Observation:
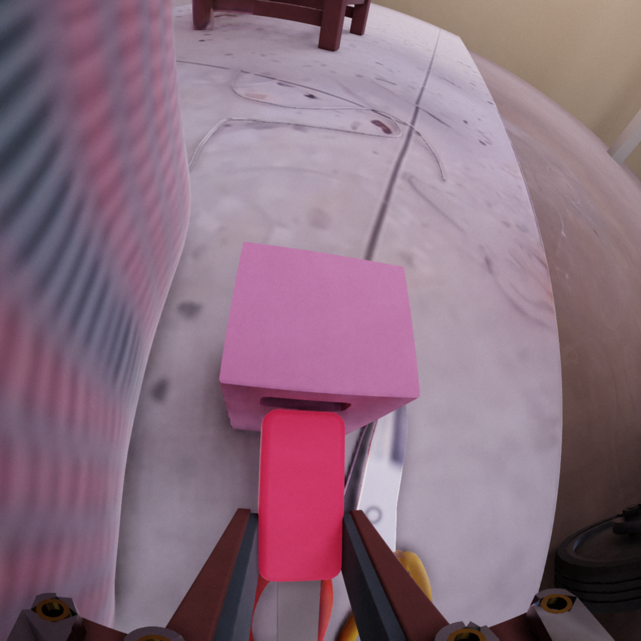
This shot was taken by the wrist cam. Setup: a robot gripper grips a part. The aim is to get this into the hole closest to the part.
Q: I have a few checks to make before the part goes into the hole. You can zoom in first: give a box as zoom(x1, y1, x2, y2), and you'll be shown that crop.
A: zoom(50, 241, 450, 641)
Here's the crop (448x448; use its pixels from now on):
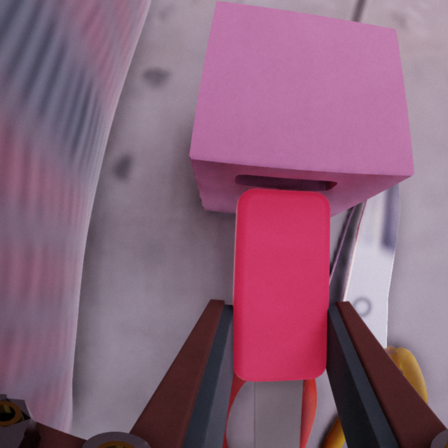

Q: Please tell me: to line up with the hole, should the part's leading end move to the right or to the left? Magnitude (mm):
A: 0 mm

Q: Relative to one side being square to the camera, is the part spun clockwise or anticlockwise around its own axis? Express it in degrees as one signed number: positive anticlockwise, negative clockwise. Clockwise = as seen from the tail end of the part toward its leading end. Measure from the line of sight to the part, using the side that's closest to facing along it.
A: -11

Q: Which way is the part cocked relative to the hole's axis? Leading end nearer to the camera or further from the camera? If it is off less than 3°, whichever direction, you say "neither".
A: nearer

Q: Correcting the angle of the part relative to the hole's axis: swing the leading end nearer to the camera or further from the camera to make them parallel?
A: further

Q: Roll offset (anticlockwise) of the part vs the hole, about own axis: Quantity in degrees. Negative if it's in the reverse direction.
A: -1

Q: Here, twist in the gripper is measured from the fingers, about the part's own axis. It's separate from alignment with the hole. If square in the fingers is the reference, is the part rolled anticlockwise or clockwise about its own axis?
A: clockwise

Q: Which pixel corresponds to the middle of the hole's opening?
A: (285, 183)

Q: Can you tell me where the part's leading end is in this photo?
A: (283, 191)

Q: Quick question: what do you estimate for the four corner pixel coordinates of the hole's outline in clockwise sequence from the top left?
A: (236, 173), (340, 181), (327, 191), (234, 184)

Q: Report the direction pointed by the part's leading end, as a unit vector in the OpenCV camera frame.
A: [0.02, -0.92, 0.38]

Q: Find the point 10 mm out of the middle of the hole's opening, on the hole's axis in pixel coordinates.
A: (284, 217)

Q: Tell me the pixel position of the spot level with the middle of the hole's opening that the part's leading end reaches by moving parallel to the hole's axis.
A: (284, 185)
